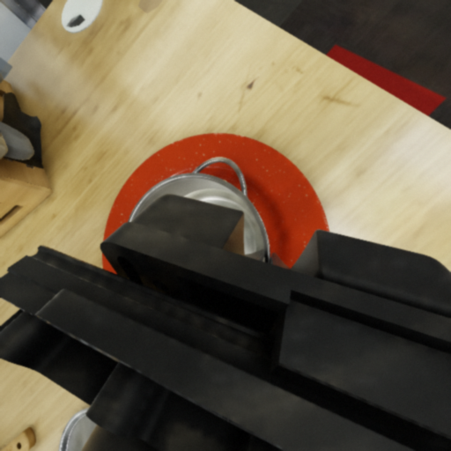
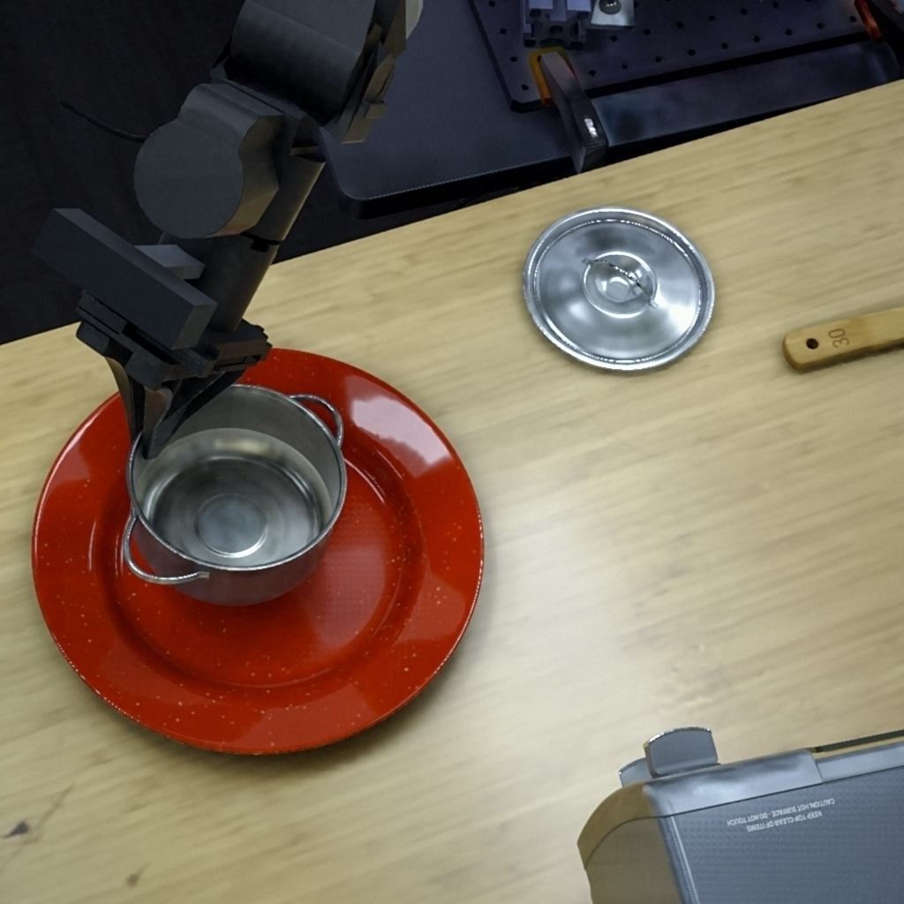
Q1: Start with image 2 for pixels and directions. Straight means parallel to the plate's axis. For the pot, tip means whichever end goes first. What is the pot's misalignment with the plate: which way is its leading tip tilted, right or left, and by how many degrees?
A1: Left, 4 degrees
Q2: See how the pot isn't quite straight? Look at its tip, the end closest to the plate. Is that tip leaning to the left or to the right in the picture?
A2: Left
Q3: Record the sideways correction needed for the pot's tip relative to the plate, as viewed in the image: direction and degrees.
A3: Right, 4°
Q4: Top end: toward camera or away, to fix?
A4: toward
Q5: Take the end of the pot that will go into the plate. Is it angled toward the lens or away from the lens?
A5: Toward the lens
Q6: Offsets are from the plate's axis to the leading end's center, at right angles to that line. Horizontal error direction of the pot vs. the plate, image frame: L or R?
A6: L
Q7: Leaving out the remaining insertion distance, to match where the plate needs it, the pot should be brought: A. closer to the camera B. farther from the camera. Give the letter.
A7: A
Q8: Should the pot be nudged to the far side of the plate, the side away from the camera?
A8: No
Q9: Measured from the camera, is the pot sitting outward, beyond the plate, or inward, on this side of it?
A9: Outward
